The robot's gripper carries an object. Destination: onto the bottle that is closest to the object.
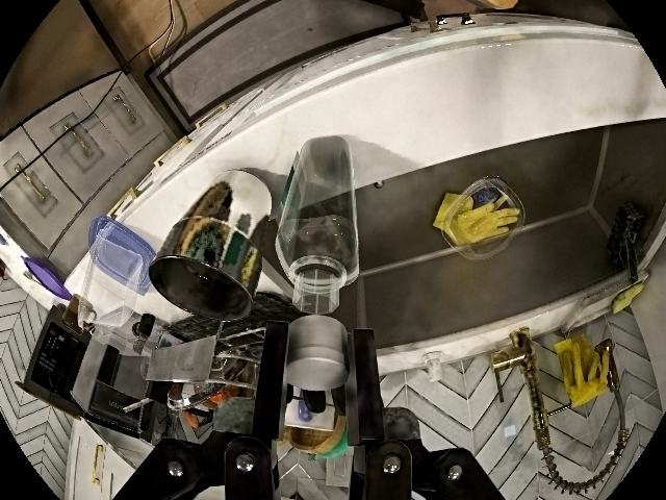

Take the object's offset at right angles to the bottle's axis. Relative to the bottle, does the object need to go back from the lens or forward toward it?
Forward toward the lens, 4.6 mm.
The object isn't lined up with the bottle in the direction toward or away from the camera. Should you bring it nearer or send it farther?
Nearer
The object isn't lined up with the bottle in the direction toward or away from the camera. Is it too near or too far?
Too far
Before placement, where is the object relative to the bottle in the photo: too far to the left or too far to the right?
It's too far to the right.
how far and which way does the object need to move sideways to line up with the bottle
1.3 mm left
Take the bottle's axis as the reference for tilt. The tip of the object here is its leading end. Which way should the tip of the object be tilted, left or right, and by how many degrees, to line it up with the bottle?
Right, 2 degrees
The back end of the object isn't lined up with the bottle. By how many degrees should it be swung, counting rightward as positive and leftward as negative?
-2°
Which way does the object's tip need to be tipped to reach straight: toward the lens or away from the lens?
Toward the lens, by 15°.
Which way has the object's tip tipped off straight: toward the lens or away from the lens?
Away from the lens, by 15°.
